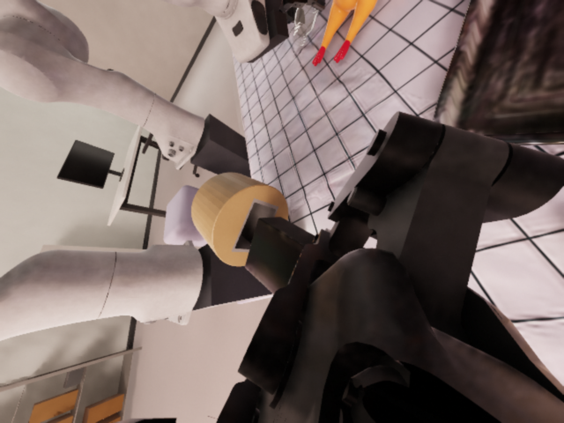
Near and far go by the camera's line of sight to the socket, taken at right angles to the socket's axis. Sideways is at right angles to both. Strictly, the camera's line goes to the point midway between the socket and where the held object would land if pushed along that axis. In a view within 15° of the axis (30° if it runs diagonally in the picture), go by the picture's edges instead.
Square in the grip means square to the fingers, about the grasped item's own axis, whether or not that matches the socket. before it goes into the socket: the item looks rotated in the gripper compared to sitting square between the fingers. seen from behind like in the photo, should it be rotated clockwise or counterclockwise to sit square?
clockwise
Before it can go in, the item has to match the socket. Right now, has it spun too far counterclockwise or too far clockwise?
counterclockwise
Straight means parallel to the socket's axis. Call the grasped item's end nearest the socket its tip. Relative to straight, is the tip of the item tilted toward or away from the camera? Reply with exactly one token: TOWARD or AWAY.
TOWARD
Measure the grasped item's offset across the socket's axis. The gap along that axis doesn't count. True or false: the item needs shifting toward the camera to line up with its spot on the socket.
False
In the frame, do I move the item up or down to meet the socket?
up
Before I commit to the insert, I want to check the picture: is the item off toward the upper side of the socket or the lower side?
It's off toward the lower side in the picture.
